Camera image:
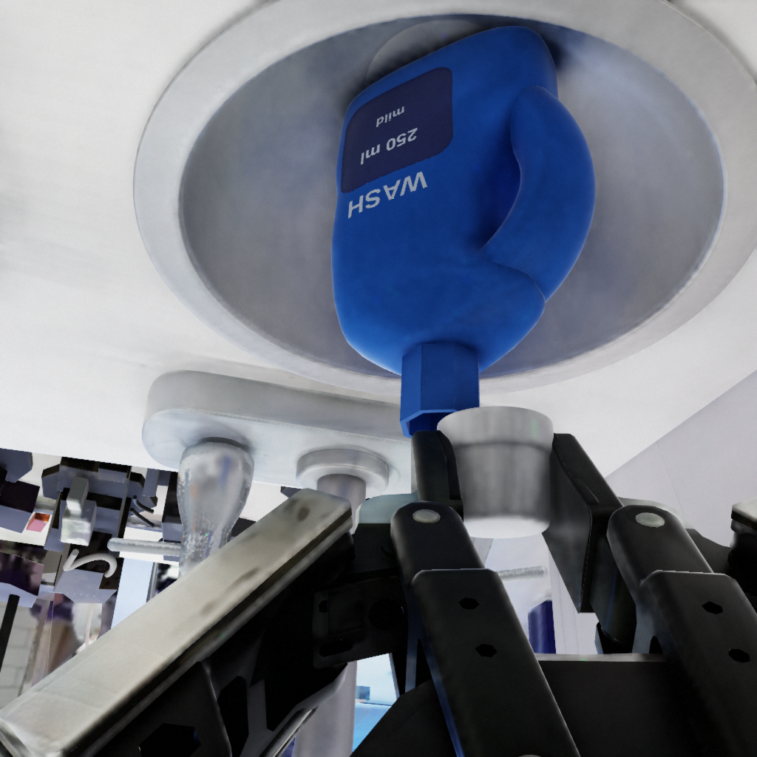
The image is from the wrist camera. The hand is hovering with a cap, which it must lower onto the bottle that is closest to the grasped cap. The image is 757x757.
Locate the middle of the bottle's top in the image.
x=440, y=428
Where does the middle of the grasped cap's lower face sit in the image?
x=494, y=425
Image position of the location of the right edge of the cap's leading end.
x=552, y=425
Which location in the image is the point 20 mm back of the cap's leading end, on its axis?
x=497, y=515
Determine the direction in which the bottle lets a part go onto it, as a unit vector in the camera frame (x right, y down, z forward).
[0.04, -0.86, 0.50]
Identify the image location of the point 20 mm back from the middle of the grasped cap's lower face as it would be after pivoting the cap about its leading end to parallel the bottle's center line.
x=498, y=511
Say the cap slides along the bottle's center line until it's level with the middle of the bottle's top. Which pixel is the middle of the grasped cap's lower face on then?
x=493, y=402
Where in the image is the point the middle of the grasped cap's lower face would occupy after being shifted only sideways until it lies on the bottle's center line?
x=440, y=450
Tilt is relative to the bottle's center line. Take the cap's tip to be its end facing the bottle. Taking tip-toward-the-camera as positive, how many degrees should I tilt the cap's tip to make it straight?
-7 degrees
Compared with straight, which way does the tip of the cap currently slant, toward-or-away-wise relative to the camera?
Toward the camera
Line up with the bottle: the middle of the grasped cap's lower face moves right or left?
left
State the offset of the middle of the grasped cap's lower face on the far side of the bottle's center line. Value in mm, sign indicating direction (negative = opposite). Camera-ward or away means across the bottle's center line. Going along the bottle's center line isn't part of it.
-12.6
